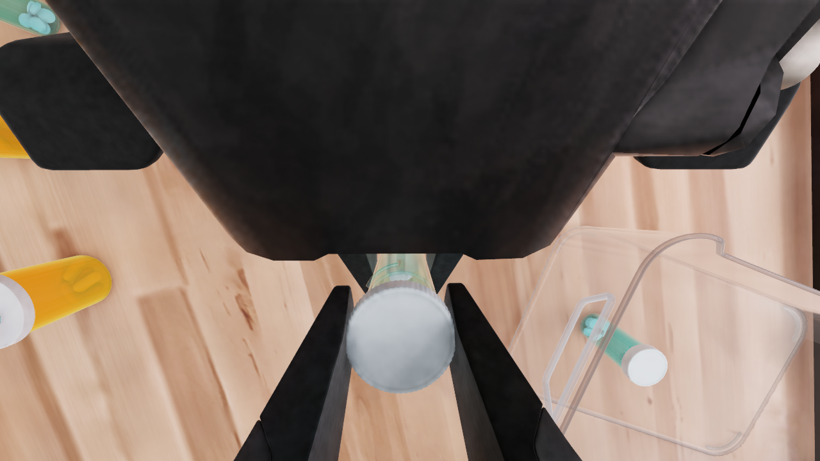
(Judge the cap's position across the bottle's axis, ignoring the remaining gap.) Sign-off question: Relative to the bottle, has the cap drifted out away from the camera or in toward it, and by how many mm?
In toward the camera, 1.5 mm
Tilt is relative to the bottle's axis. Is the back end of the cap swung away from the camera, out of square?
No
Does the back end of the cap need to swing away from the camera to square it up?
Yes
